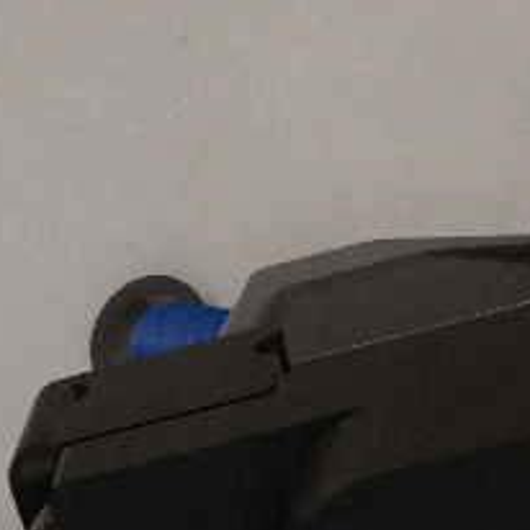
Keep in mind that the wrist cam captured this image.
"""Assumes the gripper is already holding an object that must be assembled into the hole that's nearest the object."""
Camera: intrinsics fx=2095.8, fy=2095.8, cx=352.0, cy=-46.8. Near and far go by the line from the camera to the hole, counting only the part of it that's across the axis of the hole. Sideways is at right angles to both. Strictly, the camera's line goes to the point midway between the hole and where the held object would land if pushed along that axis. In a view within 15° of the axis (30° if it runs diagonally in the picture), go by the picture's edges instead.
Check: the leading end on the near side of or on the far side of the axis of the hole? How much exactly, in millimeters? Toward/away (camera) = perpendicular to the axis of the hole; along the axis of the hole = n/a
0 mm
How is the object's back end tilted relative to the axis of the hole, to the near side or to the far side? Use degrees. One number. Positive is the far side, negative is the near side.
3
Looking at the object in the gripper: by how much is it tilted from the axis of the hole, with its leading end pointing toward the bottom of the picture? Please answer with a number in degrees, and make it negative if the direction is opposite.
8
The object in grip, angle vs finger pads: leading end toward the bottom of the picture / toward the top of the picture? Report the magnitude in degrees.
Hard to tell from this view: somewhere between 13 deg up and 37 deg down. I'd look again from closer, or from another side.
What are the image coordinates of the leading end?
x=166, y=345
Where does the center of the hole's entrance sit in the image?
x=151, y=341
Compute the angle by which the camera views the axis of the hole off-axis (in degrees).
29 deg
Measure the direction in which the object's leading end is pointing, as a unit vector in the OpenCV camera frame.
[-0.62, 0.06, 0.79]
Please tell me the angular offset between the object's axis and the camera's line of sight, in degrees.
33 deg
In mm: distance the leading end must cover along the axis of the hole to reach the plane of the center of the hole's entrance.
3 mm
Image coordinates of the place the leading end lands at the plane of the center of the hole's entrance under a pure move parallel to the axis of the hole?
x=150, y=337
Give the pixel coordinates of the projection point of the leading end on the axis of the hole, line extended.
x=167, y=349
